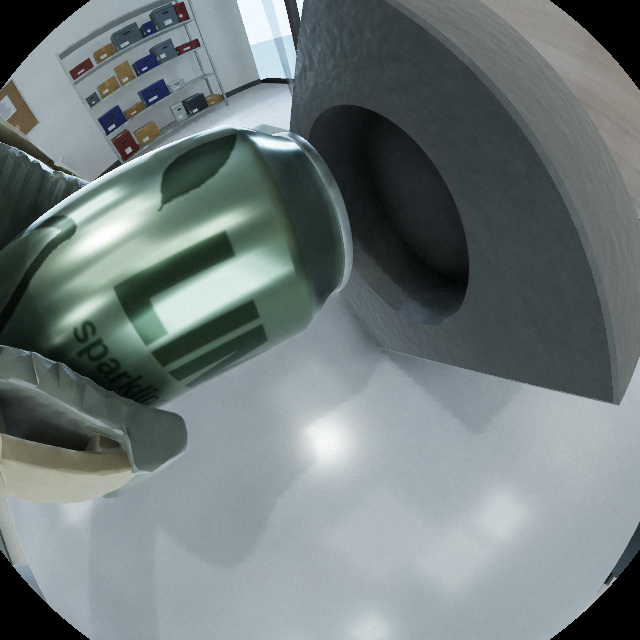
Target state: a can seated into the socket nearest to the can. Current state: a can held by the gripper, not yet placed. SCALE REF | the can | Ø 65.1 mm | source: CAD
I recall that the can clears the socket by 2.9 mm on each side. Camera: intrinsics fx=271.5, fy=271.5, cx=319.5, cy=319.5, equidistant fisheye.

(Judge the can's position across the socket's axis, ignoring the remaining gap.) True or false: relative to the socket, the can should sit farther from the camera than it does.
False
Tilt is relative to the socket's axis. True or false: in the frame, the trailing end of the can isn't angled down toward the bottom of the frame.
True
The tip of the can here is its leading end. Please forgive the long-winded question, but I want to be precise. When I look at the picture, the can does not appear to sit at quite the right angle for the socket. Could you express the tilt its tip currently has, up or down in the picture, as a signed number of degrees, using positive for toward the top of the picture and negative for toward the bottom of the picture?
-7°
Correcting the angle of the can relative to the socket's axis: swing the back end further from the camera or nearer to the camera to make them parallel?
Further
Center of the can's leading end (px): (302, 214)
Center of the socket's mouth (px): (371, 223)
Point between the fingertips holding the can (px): (147, 317)
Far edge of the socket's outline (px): (334, 235)
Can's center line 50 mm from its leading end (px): (149, 282)
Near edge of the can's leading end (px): (340, 188)
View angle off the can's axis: 68°
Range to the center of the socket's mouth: 8.2 cm
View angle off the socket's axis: 63°
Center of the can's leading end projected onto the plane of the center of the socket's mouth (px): (340, 195)
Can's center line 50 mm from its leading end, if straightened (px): (164, 299)
